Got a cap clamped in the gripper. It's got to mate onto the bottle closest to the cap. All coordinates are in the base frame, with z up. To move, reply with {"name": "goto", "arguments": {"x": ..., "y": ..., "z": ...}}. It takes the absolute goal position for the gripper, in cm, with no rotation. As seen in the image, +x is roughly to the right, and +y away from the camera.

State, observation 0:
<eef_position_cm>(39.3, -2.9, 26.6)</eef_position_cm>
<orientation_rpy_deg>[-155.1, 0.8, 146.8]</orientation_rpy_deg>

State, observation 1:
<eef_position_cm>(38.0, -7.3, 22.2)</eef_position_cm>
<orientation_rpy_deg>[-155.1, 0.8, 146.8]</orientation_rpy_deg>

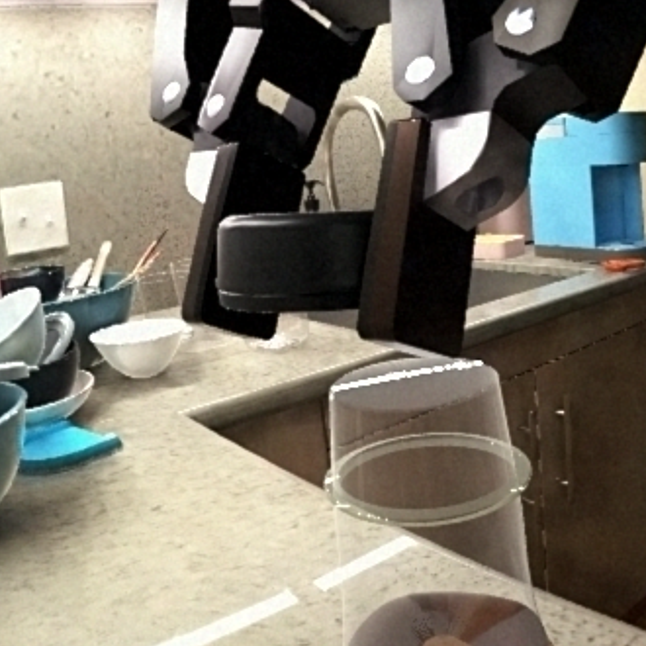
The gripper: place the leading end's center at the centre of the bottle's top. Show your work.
Now at (38.0, -7.3, 22.2)
Move by (1.6, -0.8, -1.5)
x: 38.0 + 1.6 = 39.6
y: -7.3 - 0.8 = -8.1
z: 22.2 - 1.5 = 20.7
Answer: {"name": "goto", "arguments": {"x": 39.6, "y": -8.1, "z": 20.7}}

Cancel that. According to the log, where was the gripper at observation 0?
(39.3, -2.9, 26.6)

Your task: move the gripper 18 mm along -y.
{"name": "goto", "arguments": {"x": 38.0, "y": -9.1, "z": 22.2}}
